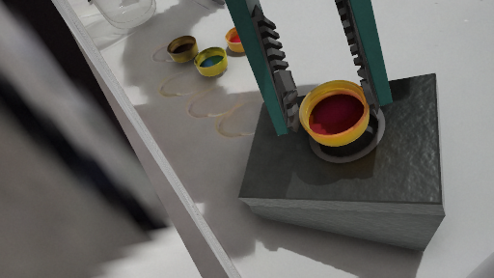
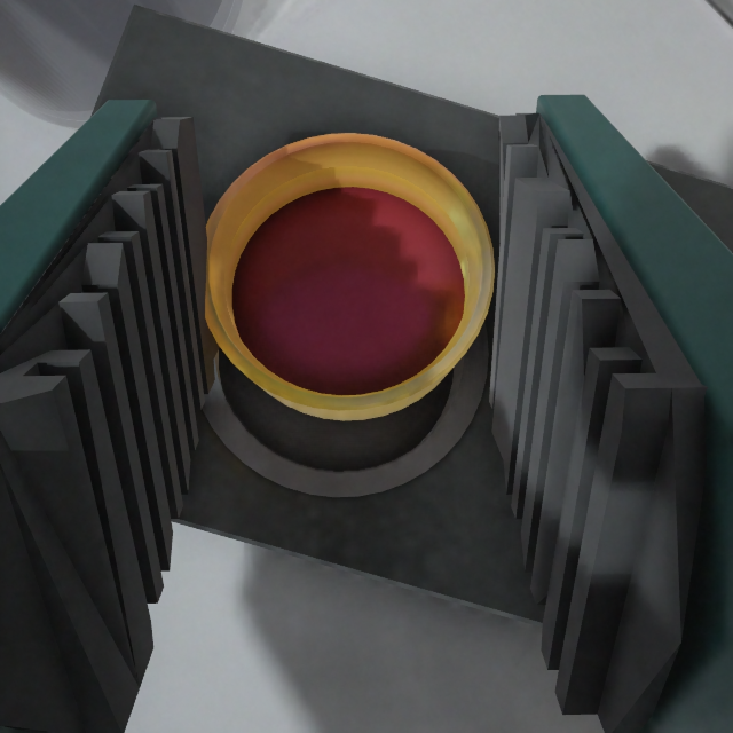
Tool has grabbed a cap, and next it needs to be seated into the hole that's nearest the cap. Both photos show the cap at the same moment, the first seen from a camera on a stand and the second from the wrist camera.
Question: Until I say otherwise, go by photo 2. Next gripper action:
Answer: Tilt the cap's tail end 6° to the right and 4° toward the bottom of the picture, pivoting on its leading end. Move the cap 2.2 mm toward the bottom of the picture. Then guide it straight in.
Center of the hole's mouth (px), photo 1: (344, 128)
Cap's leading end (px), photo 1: (337, 120)
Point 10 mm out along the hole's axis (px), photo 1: (337, 116)
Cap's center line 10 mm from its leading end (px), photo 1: (332, 107)
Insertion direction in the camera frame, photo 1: [0.53, 0.50, 0.68]
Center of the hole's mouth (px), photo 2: (341, 345)
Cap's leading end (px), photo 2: (349, 302)
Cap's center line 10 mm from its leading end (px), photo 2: (345, 264)
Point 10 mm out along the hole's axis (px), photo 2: (347, 323)
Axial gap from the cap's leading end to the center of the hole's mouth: 9.8 mm
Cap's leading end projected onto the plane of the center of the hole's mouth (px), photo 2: (342, 326)
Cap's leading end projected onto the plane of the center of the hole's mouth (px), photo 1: (345, 132)

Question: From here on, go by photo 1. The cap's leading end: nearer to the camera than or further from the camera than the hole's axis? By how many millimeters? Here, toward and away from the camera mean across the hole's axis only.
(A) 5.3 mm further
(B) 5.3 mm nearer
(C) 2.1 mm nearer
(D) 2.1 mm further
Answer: C

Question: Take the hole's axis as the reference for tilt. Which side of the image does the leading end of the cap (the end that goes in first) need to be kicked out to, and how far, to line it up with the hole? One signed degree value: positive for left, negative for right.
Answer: -5°

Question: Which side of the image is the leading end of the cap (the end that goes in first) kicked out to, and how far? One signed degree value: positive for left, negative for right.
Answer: 5°
